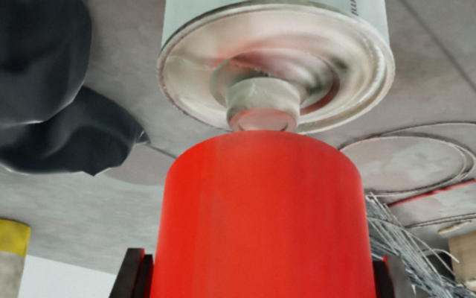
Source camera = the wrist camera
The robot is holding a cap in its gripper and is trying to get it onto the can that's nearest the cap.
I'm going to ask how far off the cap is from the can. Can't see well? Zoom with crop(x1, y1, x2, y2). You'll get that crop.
crop(80, 18, 360, 298)
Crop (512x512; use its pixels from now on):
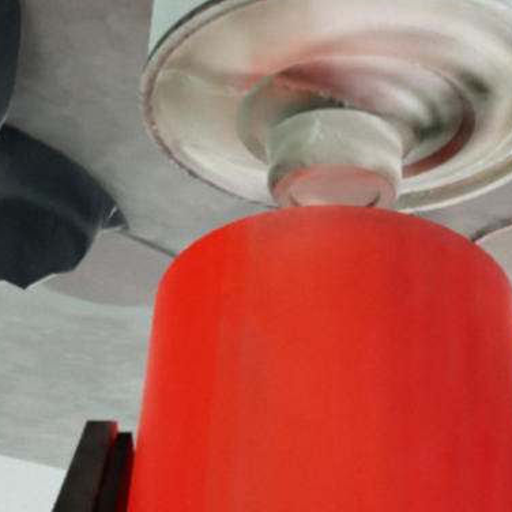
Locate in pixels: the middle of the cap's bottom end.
(334, 322)
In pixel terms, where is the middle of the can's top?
(334, 196)
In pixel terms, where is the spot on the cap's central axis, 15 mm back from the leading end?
(333, 407)
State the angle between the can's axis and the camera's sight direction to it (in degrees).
62
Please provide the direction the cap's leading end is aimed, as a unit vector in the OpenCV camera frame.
[0.04, -0.78, 0.63]
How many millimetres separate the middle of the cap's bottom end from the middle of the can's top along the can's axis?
20.4 mm
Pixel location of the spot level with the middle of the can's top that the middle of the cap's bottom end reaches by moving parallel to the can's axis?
(335, 207)
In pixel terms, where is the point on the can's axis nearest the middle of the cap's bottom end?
(333, 313)
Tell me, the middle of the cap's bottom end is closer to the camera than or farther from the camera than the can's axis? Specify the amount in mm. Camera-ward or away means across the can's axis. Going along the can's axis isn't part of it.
3.9 mm farther
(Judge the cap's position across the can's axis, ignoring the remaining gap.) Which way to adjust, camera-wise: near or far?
Near.
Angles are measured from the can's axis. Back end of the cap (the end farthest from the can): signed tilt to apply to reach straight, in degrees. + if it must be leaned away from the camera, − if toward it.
13°
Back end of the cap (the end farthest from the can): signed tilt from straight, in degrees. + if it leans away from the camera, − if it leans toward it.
-13°
